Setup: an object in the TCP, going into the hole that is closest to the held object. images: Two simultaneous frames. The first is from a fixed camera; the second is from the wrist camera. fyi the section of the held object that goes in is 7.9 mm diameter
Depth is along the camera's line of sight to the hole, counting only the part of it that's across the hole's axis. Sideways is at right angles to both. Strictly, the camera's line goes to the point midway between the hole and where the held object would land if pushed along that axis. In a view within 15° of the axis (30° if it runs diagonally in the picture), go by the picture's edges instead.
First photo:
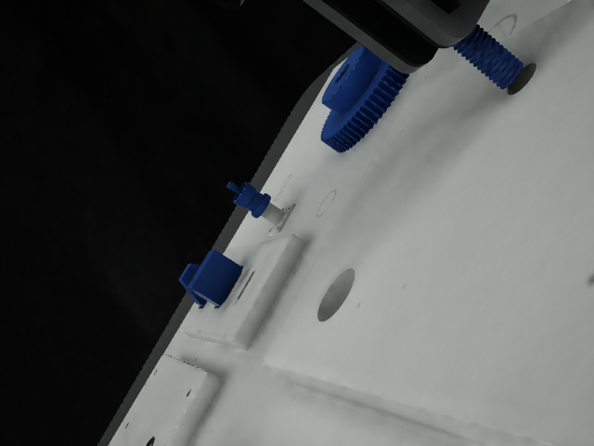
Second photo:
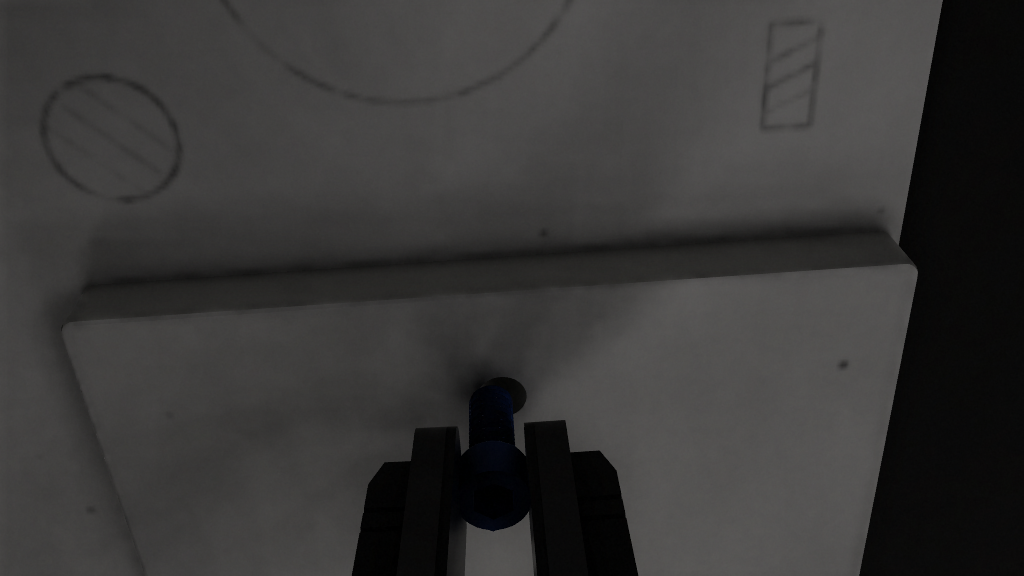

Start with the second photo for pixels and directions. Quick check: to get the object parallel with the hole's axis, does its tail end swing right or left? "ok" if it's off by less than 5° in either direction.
ok

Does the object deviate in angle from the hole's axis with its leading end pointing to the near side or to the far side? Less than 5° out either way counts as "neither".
neither

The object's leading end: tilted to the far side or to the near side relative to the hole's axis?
Far side

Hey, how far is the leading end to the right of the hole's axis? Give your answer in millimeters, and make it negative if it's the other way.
-2

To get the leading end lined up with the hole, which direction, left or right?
Right

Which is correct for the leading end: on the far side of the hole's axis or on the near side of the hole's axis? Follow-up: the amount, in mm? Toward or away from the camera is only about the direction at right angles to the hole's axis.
0 mm
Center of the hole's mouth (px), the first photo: [521, 78]
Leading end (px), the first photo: [511, 76]
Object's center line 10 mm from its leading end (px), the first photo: [481, 50]
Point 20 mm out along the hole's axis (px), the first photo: [457, 28]
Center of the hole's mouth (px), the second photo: [501, 397]
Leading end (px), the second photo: [490, 401]
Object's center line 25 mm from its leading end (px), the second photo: [493, 489]
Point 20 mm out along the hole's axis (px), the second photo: [507, 469]
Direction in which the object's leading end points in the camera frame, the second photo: [-0.04, -0.47, 0.88]
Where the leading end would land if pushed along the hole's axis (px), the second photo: [490, 396]
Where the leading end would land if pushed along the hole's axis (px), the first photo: [516, 79]
